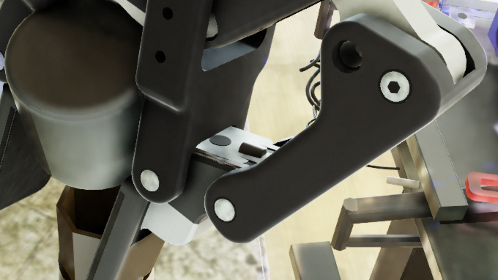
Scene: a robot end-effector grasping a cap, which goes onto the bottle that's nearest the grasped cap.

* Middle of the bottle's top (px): (106, 202)
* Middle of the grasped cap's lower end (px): (98, 134)
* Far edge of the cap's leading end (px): (96, 80)
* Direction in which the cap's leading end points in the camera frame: [-0.03, 0.49, 0.87]
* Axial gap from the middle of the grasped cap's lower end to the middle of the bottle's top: 30 mm
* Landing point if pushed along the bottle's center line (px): (99, 212)
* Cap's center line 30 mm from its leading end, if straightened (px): (96, 37)

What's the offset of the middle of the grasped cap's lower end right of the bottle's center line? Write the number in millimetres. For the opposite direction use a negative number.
-2

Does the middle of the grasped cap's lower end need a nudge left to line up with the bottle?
No

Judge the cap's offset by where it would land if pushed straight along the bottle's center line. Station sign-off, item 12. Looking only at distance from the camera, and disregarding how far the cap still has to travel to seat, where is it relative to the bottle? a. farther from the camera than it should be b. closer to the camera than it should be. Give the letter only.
b

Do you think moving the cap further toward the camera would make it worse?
Yes

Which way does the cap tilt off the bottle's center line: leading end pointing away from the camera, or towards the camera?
Away

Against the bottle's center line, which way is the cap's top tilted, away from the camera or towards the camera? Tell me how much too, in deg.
Towards, 12°

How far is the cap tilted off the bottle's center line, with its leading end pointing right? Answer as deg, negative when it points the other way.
6
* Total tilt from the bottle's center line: 13°
